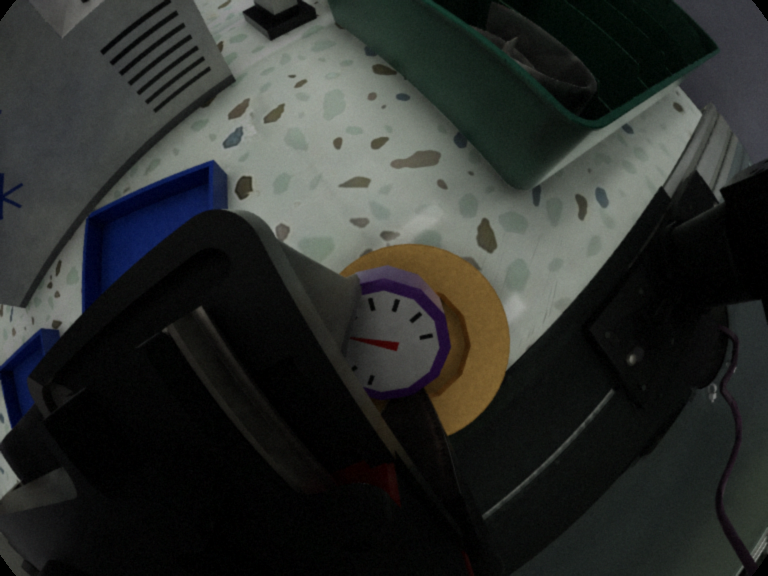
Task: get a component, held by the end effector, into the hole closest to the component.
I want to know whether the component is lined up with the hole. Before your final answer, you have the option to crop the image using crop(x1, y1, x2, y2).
crop(260, 160, 560, 460)
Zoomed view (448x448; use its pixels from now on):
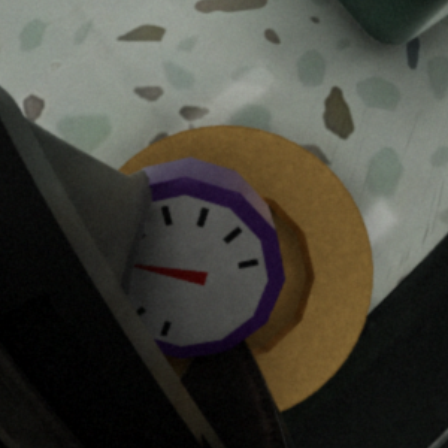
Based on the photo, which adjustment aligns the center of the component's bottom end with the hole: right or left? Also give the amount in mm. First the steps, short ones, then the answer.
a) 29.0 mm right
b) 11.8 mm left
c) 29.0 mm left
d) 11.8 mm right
Leading end at (187, 243), hole at (227, 274)
Gap along the axis ≈ 13.0 mm
Pushed straight in, it lands at (187, 245)
Its miss has a component of 40.0 px left
Scale that way ≈ 3.38 px/mm
Offset = 40.0 / 3.38 = 11.8 mm
So: d
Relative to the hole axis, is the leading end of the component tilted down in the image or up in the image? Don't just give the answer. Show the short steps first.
Leading end at (187, 243)
20 mm back along its center line: (183, 276)
If it were straight, that would be at (188, 239)
The difference has a component of 37.4 px down in the image
At about 4.35 px/mm, that's 37.4 / 4.35 = 8.6 mm
Its tail end leans asin(8.6 / 20) = 25° that way, so its leading end points up in the image
So: up
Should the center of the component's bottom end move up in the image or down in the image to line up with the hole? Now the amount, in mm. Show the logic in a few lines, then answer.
Leading end at (187, 243), hole at (227, 274)
Gap along the axis ≈ 13.0 mm
Pushed straight in, it lands at (187, 245)
Its miss has a component of 29.5 px up in the image
Scale that way ≈ 3.37 px/mm
Offset = 29.5 / 3.37 = 8.8 mm
So: 8.8 mm down
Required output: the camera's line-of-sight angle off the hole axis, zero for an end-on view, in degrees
5
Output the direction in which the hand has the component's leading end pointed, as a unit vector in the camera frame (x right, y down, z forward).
[0.06, -0.28, 0.96]
